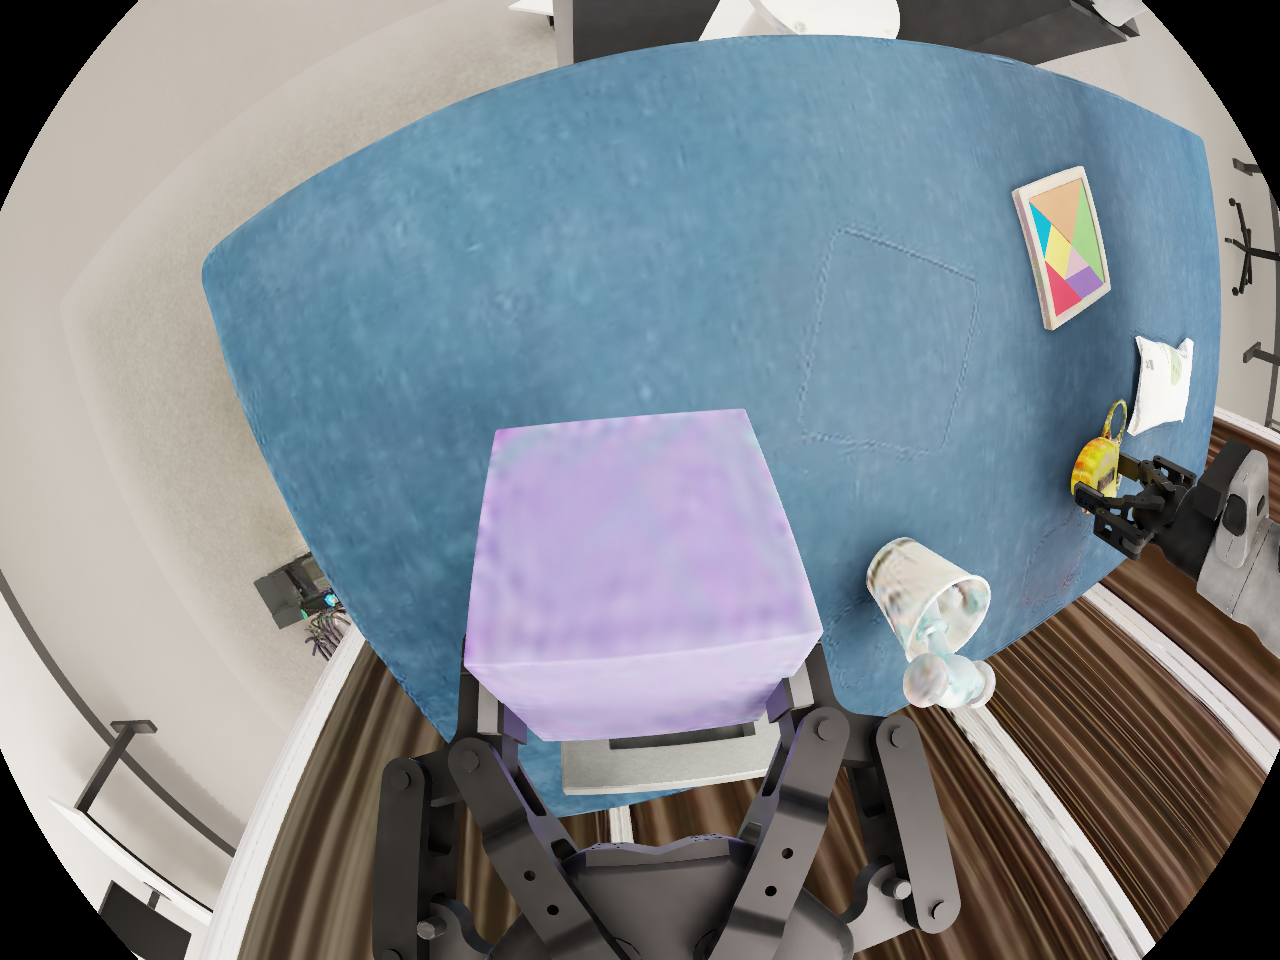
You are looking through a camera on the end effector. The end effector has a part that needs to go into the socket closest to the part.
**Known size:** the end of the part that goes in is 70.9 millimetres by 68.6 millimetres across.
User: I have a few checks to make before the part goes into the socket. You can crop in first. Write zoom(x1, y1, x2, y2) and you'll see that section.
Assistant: zoom(390, 380, 900, 890)
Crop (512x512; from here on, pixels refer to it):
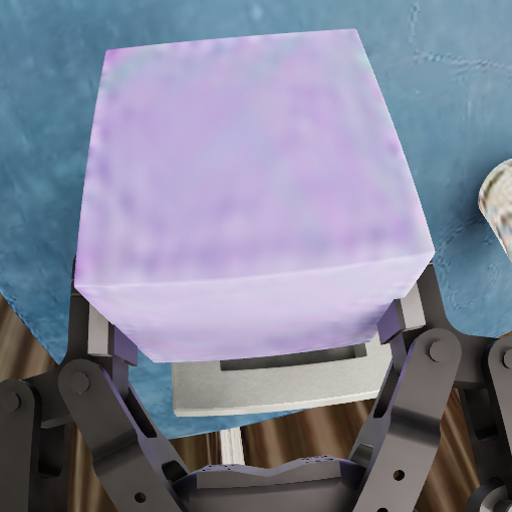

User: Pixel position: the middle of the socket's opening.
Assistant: (287,299)

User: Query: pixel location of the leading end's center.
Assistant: (253,262)

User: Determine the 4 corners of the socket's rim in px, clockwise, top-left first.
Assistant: (212,241), (343,235), (367,356), (220,371)

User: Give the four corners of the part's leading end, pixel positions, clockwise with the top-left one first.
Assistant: (156,188), (335,172), (370,342), (153,363)

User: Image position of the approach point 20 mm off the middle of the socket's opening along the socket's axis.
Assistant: (294,286)

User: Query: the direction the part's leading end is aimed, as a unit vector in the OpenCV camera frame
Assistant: [0.05, 0.67, 0.74]

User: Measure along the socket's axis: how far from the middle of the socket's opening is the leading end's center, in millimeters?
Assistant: 79.2 mm

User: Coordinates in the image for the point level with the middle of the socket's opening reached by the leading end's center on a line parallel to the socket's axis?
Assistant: (239,323)

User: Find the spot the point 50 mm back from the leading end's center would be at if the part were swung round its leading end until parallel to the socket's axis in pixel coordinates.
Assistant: (270,187)

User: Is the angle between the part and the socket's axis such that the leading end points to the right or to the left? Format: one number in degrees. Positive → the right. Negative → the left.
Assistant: 7

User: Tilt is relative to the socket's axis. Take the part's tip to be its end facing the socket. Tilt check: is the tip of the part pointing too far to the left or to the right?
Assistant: right

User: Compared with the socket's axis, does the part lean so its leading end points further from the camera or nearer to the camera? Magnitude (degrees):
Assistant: further, 3°

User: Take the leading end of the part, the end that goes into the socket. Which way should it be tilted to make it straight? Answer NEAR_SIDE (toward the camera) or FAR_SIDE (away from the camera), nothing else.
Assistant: NEAR_SIDE

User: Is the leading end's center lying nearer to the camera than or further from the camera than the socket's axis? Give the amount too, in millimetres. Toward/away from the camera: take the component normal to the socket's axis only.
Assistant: nearer, 20.8 mm

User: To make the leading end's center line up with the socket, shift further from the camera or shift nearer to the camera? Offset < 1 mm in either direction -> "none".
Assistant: further

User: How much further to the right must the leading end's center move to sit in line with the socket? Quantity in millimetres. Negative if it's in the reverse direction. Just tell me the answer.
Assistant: 18.7

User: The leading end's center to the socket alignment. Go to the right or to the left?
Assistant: right
